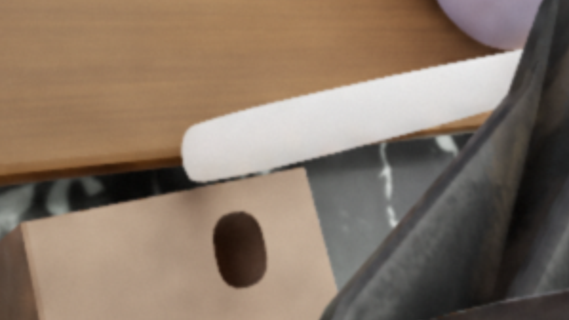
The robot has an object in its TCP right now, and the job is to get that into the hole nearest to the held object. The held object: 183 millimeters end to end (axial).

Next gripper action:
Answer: Tilt the object's back end 14° to the left and 4° toward the top of the picture, pivoting on its leading end. Move the object 18 mm to the right and 17 mm toward the bottom of the picture. Then slide it straight in.
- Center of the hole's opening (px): (240, 249)
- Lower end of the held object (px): (187, 156)
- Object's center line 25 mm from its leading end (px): (257, 139)
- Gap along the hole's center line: 2 mm
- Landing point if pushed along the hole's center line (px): (184, 158)
